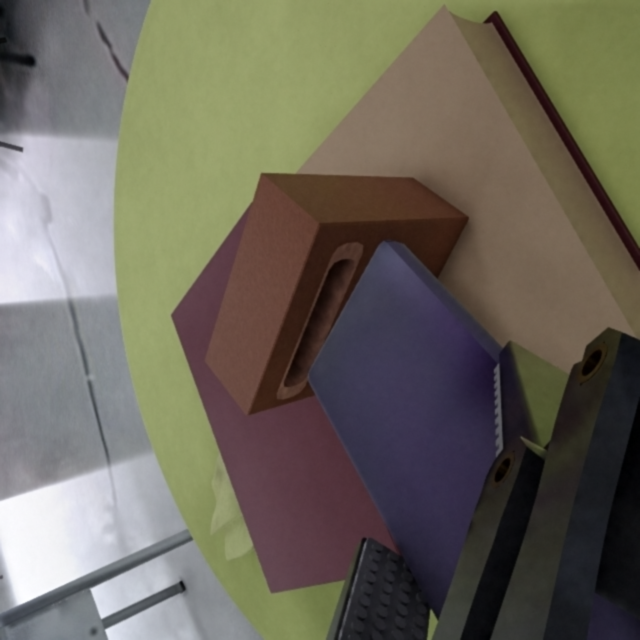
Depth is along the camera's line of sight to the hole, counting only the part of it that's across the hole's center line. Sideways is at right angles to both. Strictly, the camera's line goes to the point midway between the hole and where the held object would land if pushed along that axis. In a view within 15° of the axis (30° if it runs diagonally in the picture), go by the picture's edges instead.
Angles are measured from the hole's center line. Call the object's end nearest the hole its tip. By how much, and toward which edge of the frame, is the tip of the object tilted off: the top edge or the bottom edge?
8.1° toward the top edge
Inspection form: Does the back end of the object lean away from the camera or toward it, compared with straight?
The back end leans 14.7° toward the camera.
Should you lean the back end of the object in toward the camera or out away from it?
away
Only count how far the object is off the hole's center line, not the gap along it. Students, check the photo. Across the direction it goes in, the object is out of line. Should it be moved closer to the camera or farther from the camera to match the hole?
Farther
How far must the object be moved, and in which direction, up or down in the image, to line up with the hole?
13.2 mm down
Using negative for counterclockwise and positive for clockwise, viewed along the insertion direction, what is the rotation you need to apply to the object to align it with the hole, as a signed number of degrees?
-8.6°
